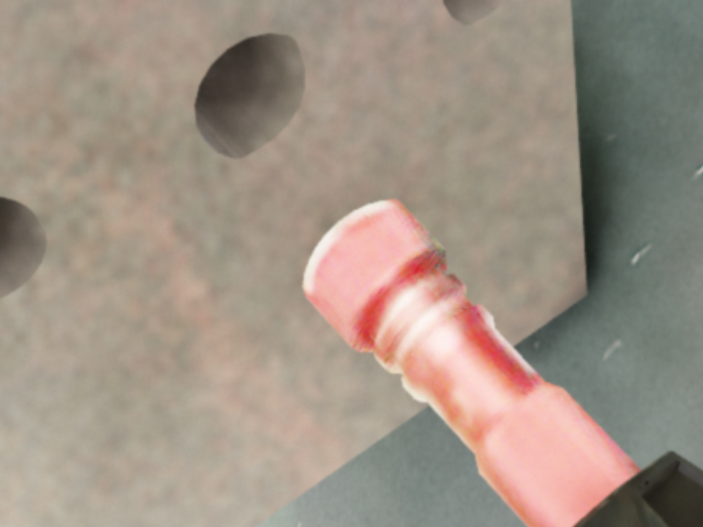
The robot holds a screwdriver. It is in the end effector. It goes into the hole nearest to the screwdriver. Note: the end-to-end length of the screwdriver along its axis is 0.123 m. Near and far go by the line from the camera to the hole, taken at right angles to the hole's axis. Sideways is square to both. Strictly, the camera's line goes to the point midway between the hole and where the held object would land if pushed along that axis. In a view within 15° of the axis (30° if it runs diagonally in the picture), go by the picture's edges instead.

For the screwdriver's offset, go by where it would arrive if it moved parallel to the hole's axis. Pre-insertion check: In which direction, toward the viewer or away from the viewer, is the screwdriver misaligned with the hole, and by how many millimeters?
Away from the viewer, 4.2 mm

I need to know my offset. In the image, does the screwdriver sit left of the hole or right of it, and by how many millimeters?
Left of it, 3.7 mm

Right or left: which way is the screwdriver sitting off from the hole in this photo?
left

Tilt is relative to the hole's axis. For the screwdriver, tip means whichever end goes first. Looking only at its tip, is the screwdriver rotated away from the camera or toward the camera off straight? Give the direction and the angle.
Toward the camera, 11°
